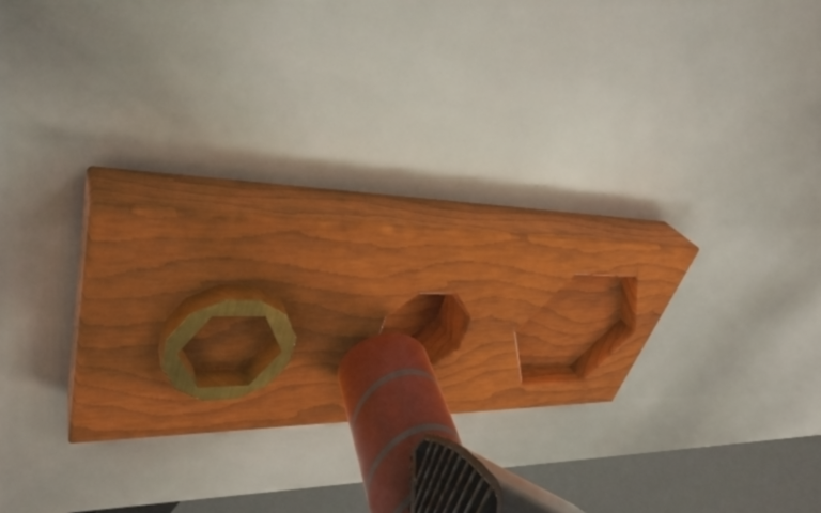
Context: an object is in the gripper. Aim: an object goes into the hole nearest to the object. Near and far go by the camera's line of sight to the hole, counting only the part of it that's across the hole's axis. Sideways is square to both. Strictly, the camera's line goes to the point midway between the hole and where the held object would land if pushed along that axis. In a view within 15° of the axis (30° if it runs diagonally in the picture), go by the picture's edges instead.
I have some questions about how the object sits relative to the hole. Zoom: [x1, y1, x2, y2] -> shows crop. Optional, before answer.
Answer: [200, 170, 540, 510]
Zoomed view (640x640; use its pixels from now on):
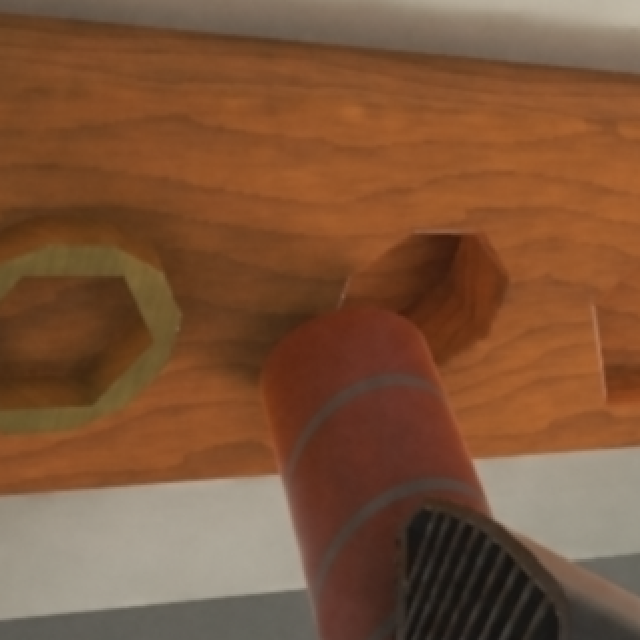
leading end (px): (343, 367)
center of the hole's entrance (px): (421, 308)
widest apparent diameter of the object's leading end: 172 px
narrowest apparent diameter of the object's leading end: 118 px
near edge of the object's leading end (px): (310, 314)
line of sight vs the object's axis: 47 degrees
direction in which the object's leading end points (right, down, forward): [-0.25, -0.58, 0.77]
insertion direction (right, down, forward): [-0.38, -0.54, 0.75]
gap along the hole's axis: 6 mm
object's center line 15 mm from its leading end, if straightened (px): (383, 443)
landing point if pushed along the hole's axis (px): (328, 338)
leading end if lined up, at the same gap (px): (438, 335)
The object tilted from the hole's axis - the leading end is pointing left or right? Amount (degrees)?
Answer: right, 7 degrees
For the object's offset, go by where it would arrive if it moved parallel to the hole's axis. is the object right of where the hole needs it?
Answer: no
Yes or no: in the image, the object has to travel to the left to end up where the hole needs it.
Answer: No
